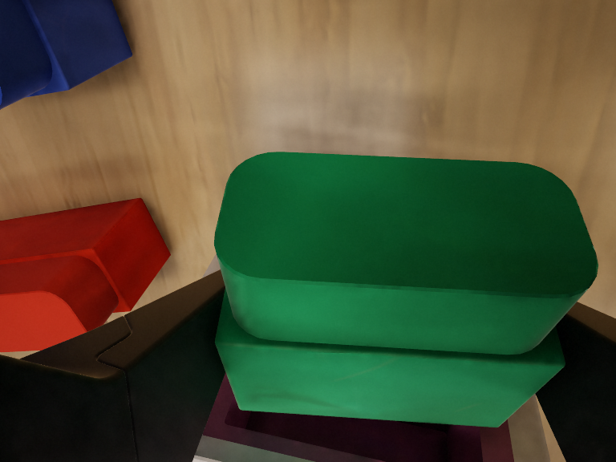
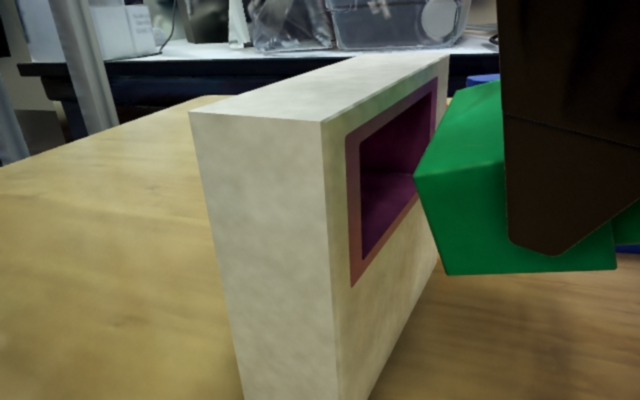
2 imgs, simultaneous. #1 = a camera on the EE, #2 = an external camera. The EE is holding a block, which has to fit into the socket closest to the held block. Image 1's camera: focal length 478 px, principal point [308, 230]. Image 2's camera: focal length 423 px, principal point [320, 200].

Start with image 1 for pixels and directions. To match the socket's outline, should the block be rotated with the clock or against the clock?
with

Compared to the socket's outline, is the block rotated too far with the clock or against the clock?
against

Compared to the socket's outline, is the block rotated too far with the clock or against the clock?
against

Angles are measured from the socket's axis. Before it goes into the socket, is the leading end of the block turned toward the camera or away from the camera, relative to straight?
away
